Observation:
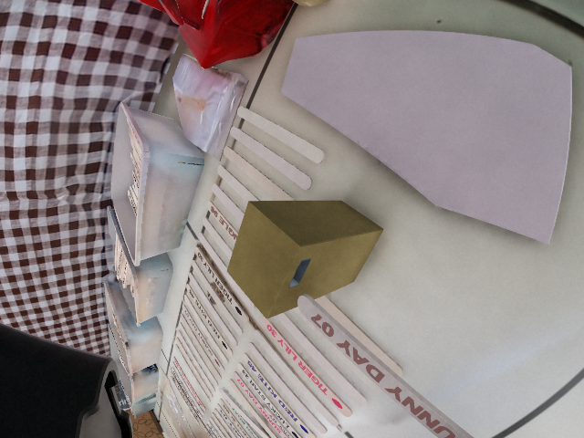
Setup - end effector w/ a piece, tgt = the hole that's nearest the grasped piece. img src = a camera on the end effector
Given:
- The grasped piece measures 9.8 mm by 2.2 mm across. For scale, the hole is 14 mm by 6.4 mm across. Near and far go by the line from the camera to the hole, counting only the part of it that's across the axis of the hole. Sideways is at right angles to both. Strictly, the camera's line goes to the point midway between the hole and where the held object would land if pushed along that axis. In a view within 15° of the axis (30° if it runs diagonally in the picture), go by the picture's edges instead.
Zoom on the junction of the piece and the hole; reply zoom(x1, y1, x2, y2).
zoom(230, 230, 380, 380)
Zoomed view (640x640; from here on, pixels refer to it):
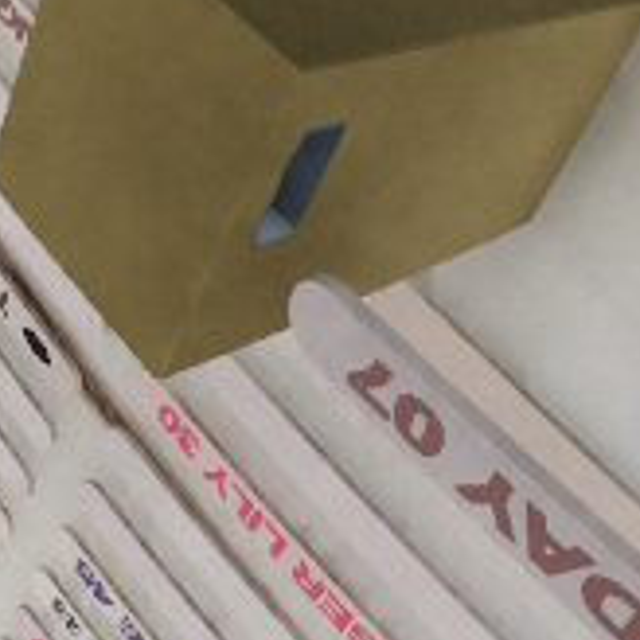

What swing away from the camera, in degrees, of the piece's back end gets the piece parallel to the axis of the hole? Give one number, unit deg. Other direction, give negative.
4

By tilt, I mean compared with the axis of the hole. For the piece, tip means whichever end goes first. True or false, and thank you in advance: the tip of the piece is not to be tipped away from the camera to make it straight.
True
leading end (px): [297, 293]
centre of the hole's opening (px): [298, 186]
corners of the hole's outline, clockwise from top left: [302, 134], [347, 123], [294, 232], [250, 247]
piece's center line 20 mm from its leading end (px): [444, 435]
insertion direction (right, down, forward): [-0.64, -0.52, 0.56]
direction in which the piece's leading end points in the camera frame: [-0.62, -0.48, 0.62]
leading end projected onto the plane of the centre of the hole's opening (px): [248, 244]
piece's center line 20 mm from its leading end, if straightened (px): [446, 438]
